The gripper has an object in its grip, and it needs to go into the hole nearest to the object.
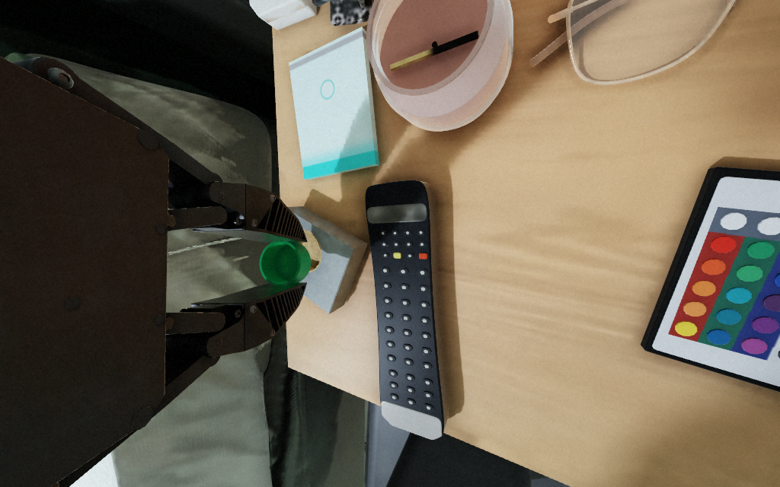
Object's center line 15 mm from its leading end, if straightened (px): (275, 267)
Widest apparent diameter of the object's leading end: 42 px
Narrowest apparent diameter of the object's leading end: 38 px
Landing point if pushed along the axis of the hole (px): (312, 256)
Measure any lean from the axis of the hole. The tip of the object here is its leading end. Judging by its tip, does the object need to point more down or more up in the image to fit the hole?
up
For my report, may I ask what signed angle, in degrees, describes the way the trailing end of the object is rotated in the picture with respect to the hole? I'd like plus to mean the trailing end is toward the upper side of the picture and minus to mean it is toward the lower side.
+8°
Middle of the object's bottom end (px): (292, 262)
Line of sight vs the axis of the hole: 45°
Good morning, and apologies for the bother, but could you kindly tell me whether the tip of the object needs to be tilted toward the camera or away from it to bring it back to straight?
Toward
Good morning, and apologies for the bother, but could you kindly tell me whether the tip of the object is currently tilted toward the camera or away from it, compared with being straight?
Away
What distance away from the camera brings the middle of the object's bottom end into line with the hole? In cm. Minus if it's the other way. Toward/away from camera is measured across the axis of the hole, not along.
0.7
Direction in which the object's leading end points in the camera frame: [0.19, 0.04, 0.98]
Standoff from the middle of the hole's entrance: 2.1 cm
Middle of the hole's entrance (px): (304, 251)
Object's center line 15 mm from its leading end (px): (279, 263)
